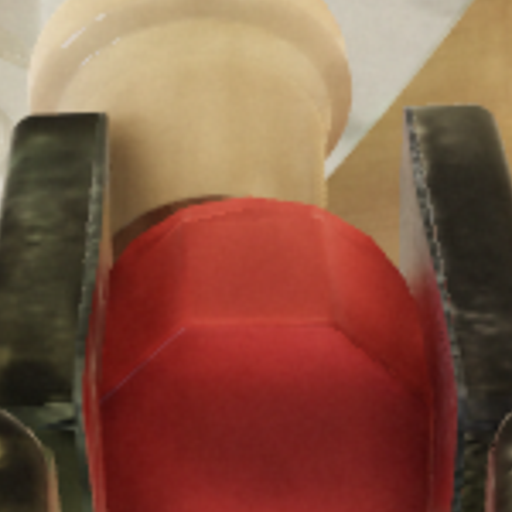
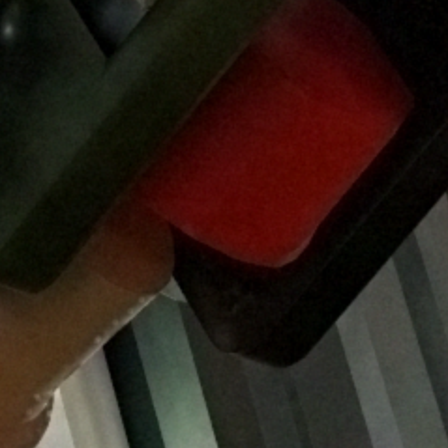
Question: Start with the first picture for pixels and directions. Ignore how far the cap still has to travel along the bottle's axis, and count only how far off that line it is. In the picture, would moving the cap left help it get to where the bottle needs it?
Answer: Yes

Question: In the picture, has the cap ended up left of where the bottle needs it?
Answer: No

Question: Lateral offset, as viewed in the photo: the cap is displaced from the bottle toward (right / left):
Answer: Right

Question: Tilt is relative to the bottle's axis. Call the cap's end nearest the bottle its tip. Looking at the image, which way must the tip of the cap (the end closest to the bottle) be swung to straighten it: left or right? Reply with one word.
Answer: left

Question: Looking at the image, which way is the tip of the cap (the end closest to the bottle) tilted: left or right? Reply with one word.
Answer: right

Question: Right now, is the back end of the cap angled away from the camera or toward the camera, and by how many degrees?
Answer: Toward the camera, 15 degrees
